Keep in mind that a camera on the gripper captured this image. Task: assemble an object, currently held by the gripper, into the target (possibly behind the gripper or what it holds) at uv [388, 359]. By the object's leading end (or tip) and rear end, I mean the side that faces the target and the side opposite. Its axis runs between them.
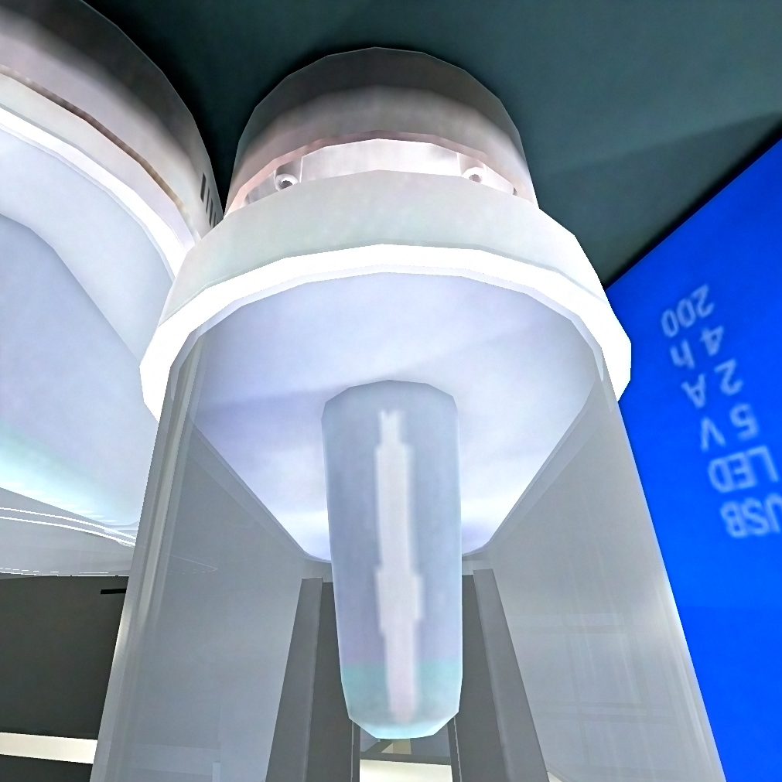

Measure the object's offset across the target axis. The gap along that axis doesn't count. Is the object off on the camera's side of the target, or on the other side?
the camera's side
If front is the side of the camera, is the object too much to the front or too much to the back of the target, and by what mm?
Too much to the front, 22.1 mm.
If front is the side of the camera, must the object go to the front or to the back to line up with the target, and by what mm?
To the back, 22.1 mm.
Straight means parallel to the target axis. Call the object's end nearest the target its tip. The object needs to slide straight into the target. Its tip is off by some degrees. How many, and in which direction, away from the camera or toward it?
7 degrees, away from the camera.
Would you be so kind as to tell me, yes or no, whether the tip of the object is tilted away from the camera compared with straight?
Yes
